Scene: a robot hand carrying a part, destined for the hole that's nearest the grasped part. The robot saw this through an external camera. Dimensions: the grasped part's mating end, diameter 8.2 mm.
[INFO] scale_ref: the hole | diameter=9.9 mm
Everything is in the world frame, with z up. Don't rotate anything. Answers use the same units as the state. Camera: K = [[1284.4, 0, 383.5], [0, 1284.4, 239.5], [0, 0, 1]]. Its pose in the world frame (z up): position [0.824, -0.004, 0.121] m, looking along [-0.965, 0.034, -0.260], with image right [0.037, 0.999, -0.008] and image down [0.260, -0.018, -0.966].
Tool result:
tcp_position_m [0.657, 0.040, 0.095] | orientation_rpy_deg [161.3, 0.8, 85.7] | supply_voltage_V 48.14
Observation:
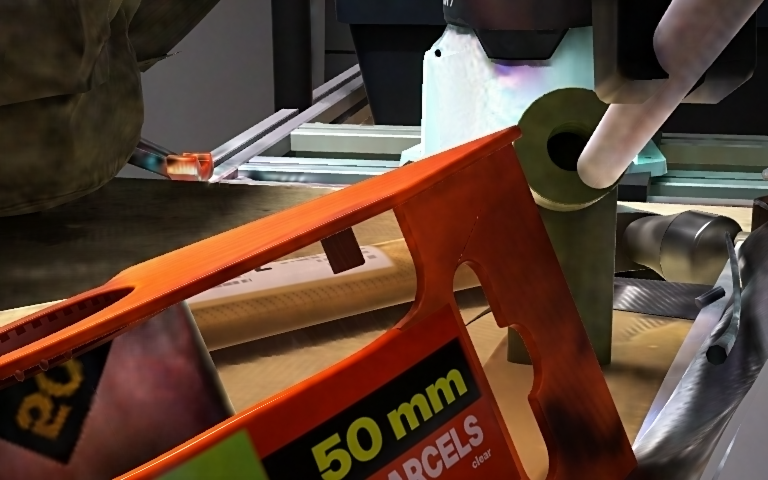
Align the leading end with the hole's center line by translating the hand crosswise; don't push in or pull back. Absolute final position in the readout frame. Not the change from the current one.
[0.655, 0.036, 0.100]
